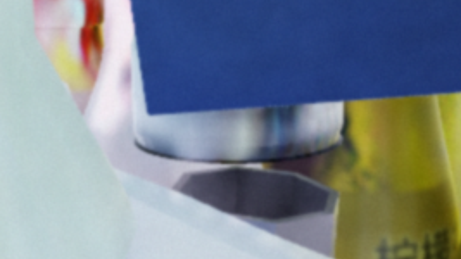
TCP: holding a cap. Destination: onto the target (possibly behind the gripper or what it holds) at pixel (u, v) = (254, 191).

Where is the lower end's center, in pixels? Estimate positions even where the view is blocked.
x=235, y=137

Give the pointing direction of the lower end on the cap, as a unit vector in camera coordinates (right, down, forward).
[0.06, 0.98, 0.17]

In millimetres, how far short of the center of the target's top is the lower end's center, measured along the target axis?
8.2 mm

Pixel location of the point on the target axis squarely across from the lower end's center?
x=257, y=142

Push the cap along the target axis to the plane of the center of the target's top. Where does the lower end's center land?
x=233, y=186

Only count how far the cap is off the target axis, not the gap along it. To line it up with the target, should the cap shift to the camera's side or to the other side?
the camera's side

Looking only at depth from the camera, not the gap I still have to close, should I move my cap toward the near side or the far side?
Toward the near side.

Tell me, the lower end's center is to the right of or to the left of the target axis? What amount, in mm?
Left, 3.3 mm

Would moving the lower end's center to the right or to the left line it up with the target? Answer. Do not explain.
Right

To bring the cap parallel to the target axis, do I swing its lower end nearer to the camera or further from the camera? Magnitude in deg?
Further, 2°

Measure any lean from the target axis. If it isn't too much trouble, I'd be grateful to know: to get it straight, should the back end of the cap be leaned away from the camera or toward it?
Toward

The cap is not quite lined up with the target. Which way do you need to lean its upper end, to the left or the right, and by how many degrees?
To the right, 4°

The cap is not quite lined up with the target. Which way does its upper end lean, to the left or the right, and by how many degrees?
To the left, 4°
